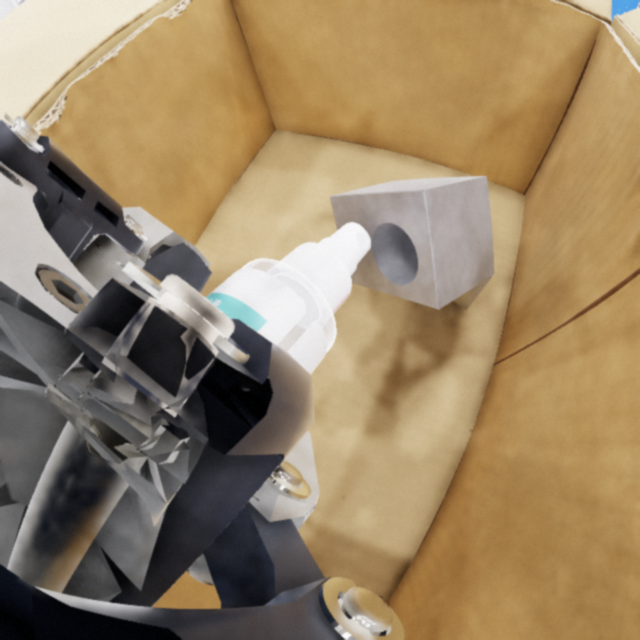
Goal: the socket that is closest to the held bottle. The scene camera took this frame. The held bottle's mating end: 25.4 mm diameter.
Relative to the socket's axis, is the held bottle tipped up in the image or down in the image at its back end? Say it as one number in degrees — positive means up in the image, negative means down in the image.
-17

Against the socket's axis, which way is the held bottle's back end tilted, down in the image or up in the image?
Down

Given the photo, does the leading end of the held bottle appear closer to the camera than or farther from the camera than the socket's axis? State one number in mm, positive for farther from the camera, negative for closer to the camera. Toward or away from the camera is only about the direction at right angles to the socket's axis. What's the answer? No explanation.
+11

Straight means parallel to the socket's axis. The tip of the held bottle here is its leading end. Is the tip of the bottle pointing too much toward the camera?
No

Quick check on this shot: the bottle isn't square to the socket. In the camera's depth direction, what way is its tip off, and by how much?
Away from the camera, 15°

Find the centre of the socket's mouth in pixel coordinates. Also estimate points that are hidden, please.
[393, 254]

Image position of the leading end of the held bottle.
[357, 237]

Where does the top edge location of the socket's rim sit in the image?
[381, 223]

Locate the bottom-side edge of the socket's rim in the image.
[404, 285]

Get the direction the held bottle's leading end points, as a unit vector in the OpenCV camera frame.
[0.55, -0.64, 0.54]

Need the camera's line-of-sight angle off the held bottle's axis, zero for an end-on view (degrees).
42°

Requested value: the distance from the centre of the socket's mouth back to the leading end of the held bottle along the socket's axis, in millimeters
6 mm
